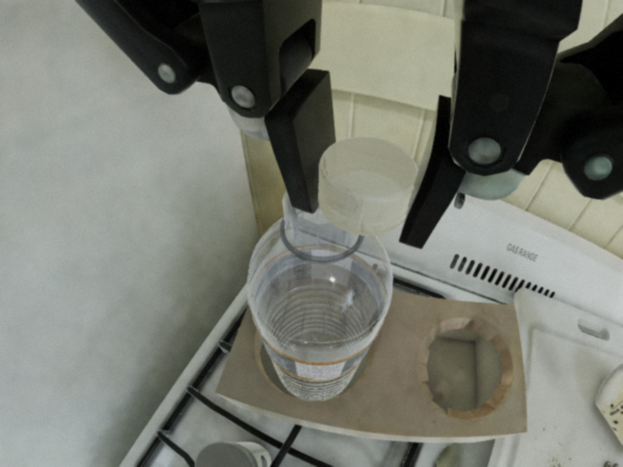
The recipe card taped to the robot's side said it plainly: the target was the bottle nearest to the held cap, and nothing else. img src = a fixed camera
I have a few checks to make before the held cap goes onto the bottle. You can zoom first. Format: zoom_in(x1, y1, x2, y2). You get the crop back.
zoom_in(240, 90, 460, 310)
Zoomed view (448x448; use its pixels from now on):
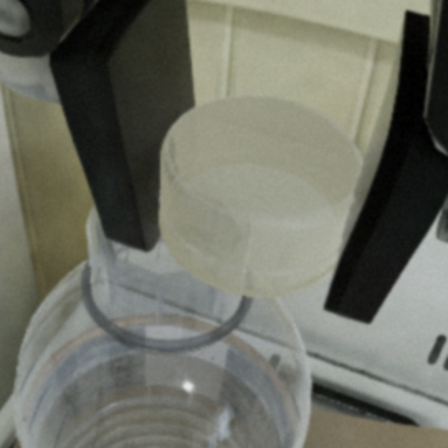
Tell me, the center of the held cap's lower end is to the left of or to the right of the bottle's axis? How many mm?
12.3 mm right
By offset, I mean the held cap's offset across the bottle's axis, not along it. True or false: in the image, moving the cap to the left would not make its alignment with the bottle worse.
True
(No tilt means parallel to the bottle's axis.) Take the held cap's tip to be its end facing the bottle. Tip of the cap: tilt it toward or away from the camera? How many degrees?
Toward, 7°
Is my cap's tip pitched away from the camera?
Yes.
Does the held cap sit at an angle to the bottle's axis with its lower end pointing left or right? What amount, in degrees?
1° right
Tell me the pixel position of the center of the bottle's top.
[169, 229]
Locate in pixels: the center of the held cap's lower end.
[254, 220]
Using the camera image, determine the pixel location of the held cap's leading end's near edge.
[251, 297]
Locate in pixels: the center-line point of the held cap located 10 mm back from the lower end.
[262, 167]
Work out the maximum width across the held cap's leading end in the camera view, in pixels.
190
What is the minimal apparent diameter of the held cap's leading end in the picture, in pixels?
137
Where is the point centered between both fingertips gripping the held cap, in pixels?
[256, 228]
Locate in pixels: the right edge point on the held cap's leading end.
[347, 230]
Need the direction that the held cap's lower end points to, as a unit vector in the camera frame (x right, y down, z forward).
[0.04, 0.59, 0.81]
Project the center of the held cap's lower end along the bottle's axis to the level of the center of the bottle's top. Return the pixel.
[251, 239]
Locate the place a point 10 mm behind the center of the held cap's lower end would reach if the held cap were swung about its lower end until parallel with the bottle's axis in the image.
[264, 162]
